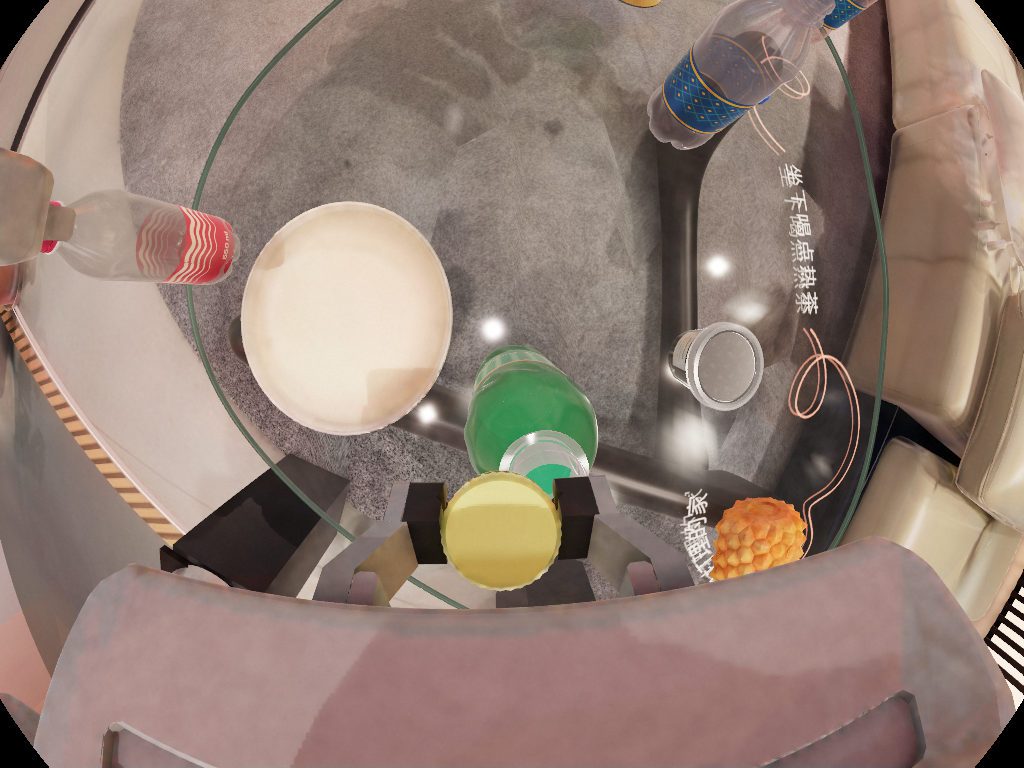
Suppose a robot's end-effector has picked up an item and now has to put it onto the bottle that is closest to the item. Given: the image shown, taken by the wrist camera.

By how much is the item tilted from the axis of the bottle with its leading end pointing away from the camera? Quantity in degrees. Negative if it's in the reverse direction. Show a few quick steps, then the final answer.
If it were straight, the item would be seen about 29° from end-on
It's seen about 9° from end-on
Its rear end leans 29 - 9 = 20° toward the camera, so its leading end points away from the camera
=> 20
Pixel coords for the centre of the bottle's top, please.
(550, 494)
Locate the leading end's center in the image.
(501, 523)
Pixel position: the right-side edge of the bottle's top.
(589, 487)
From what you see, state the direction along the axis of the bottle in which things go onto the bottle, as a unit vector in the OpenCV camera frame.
[-0.05, -0.17, 0.98]
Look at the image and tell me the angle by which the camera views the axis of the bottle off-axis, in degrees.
26°
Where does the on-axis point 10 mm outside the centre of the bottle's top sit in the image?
(555, 508)
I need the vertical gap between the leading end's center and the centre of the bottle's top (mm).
14.5 mm
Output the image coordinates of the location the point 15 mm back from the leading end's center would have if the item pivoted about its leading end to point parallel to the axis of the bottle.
(502, 551)
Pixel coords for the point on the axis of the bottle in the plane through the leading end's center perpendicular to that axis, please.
(557, 515)
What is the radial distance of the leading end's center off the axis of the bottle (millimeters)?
16.4 mm
